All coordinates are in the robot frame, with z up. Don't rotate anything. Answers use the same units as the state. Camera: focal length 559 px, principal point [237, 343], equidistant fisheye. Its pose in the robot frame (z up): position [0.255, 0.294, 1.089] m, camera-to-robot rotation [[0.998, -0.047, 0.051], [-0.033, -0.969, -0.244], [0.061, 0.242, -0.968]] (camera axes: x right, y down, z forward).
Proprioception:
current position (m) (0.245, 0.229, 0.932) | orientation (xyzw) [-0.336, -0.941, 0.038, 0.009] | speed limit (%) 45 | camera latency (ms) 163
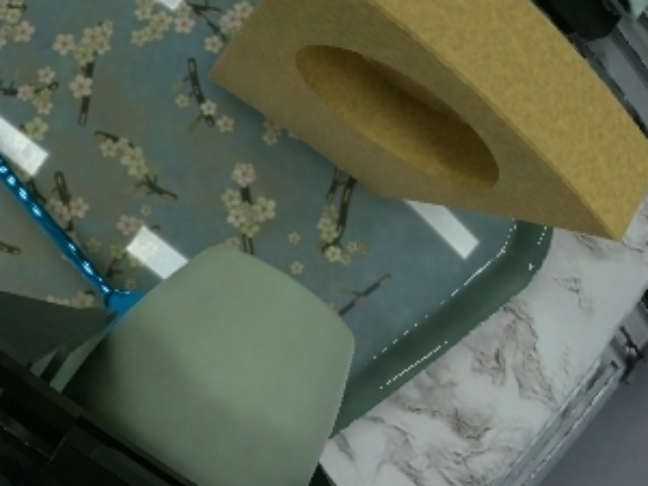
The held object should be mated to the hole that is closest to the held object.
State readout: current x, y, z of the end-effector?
(0.245, 0.229, 0.932)
